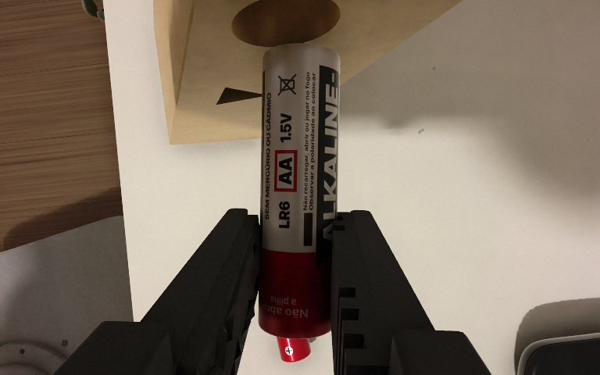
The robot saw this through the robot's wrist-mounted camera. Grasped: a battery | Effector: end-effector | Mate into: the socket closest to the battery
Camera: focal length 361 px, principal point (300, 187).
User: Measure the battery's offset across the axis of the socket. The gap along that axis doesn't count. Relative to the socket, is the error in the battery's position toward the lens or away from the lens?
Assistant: Away from the lens
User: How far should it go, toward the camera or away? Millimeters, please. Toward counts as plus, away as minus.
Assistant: +6 mm
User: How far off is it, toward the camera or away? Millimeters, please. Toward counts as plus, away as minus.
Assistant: -6 mm
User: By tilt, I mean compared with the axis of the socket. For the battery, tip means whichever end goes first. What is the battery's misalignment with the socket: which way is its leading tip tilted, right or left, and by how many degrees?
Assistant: Right, 8.9 degrees
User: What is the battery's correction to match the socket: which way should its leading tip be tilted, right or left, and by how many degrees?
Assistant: Left, 8.9 degrees
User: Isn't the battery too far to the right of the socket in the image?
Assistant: Yes
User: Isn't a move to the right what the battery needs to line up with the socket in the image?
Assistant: No
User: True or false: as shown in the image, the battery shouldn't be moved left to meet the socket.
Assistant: False
